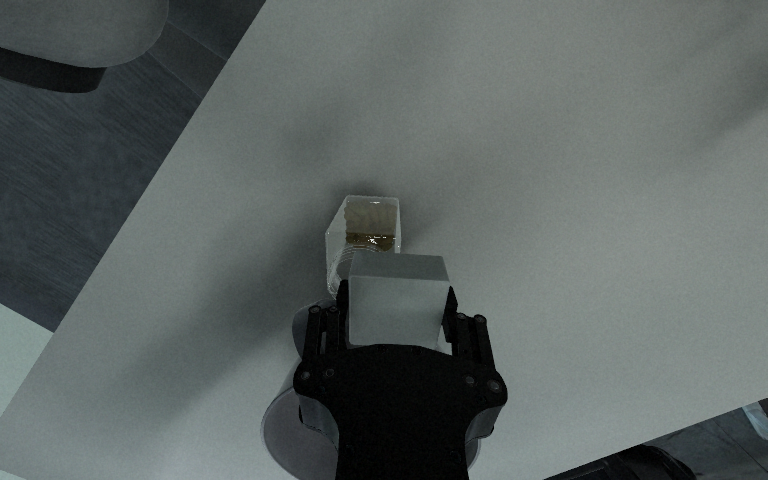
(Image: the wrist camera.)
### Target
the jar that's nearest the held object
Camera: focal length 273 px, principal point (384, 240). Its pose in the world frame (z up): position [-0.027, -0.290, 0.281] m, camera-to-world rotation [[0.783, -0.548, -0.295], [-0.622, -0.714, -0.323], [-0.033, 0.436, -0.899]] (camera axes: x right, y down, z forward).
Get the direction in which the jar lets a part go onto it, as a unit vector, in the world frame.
[0.00, 0.00, -1.00]
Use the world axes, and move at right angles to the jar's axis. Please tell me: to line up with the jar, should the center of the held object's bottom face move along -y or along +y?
+y
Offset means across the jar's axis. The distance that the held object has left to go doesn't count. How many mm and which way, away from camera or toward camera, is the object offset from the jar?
2.7 mm toward the camera.
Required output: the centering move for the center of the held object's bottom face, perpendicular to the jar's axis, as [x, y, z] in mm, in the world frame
[-20.5, 15.8, 0.0]
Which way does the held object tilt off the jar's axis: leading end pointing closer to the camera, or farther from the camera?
Closer
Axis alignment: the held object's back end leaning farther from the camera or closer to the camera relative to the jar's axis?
Farther
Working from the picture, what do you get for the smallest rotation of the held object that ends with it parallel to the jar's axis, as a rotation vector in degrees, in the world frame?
[-3, 2, 0]
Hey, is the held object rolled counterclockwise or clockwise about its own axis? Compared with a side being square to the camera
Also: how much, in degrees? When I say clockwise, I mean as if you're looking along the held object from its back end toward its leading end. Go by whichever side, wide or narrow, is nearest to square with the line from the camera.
4° clockwise
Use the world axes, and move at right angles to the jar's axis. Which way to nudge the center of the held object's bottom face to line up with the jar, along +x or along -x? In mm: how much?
20.5 mm -x
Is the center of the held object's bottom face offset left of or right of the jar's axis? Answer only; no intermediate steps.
Right
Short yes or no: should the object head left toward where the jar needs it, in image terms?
Yes
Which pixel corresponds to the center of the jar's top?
(358, 284)
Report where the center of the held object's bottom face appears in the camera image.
(395, 288)
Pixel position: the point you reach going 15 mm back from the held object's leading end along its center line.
(395, 303)
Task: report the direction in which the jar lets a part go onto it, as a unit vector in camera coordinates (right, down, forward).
[0.03, -0.44, 0.90]
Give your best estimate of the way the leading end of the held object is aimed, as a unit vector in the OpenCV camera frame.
[0.03, -0.49, 0.87]
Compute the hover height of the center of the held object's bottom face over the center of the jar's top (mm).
4.4
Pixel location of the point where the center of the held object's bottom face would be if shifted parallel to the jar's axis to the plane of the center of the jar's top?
(395, 284)
